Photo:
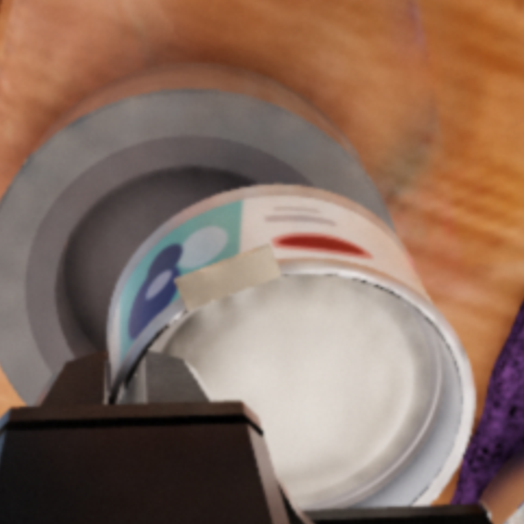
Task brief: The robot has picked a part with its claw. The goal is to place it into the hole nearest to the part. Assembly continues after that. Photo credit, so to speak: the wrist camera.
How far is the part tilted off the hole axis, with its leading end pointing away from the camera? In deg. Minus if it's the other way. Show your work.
If it were straight, the part would be seen about 26° from end-on
It's seen about 34° from end-on
Its tail end leans 34 - 26 = 8° farther from the camera, so its leading end points closer to the camera
Final answer: -8

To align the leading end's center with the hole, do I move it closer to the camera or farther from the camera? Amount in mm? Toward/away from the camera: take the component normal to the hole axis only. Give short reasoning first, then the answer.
Leading end at (266, 327), hole at (191, 297)
Gap along the axis ≈ 37.6 mm
Pushed straight in, it lands at (259, 260)
Its miss has a component of 36.0 px closer to the camera
Scale that way ≈ 3.78 px/mm
Offset = 36.0 / 3.78 = 9.5 mm
Final answer: farther, 9.5 mm

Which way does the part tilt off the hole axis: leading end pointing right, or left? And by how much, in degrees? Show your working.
Leading end at (266, 327)
30 mm back along its center line: (290, 419)
If it were straight, that would be at (275, 401)
The difference has a component of 15.6 px right
At about 5.62 px/mm, that's 15.6 / 5.62 = 2.8 mm
Its tail end leans asin(2.8 / 30) = 5° that way, so its leading end points left
Final answer: left, 5°
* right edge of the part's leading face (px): (422, 316)
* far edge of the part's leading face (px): (265, 454)
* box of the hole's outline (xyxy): [56, 166, 328, 418]
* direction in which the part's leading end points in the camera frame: [-0.08, -0.39, 0.92]
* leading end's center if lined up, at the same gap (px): (187, 370)
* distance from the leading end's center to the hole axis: 19.3 mm
